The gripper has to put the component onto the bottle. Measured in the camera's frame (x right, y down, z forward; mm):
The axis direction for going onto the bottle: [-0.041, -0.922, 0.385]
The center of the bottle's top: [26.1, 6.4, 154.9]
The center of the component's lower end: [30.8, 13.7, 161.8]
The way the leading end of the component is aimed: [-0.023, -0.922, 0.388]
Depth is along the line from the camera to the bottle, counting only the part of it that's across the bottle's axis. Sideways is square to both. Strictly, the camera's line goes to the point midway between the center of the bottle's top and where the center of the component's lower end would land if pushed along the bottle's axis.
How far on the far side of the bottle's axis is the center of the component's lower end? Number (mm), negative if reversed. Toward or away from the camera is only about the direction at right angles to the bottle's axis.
10
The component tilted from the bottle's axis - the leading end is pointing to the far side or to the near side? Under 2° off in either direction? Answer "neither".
neither
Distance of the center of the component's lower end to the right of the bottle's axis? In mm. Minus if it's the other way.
3
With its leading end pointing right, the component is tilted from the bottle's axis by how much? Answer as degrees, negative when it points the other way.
1
